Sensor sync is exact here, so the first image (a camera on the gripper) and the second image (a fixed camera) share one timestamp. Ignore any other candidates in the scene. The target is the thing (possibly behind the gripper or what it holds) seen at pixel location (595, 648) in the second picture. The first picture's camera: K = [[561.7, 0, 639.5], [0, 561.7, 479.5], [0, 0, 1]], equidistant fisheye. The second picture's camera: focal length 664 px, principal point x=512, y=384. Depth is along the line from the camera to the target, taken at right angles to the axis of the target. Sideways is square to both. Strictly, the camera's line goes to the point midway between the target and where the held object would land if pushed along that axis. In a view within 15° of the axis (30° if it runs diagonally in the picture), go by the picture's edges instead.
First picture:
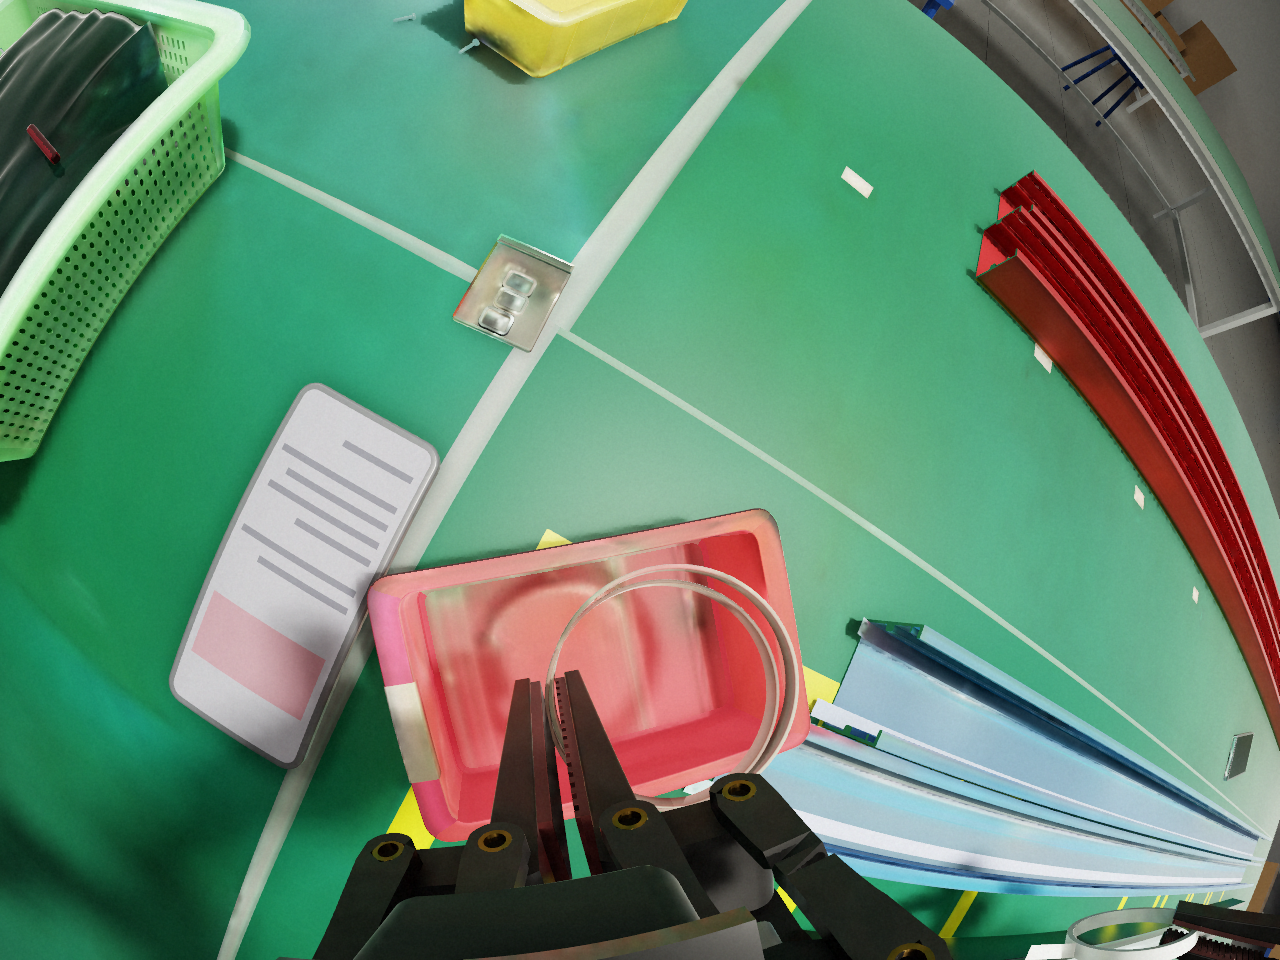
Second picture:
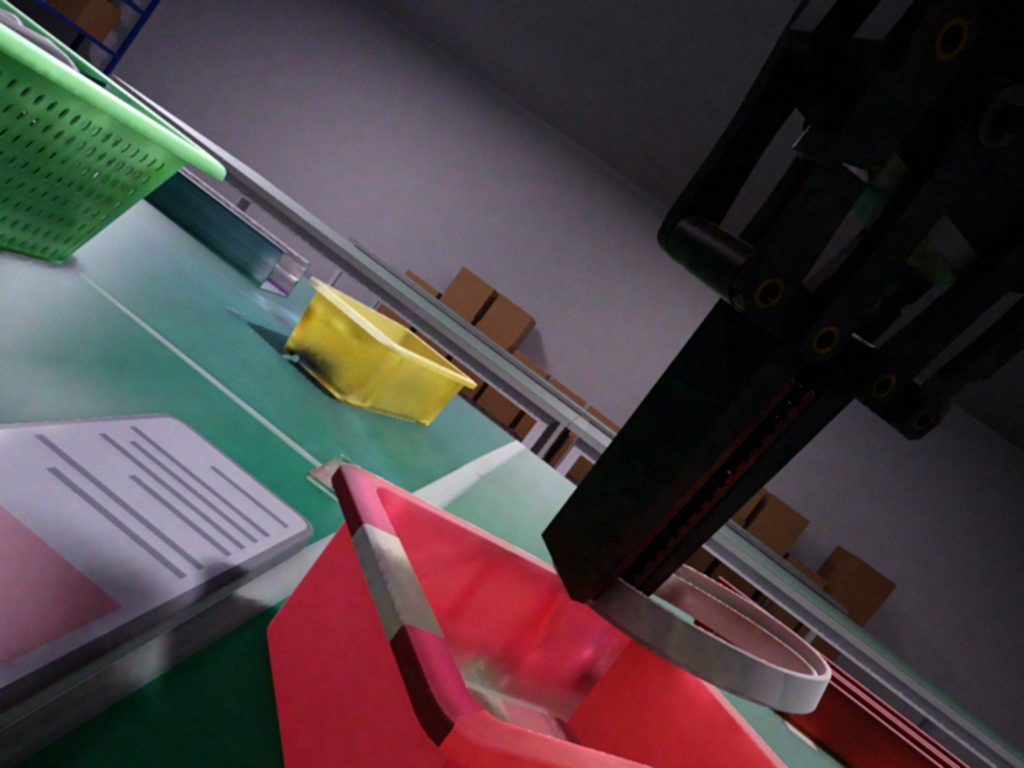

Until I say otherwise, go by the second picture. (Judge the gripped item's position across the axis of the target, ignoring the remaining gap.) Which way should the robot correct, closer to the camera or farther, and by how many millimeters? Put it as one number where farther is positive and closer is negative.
-8.5 mm
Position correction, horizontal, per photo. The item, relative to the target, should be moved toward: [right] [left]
Left
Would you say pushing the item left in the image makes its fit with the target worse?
No
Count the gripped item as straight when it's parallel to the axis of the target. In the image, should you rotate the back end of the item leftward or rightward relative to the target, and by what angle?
Rightward, 10.7°
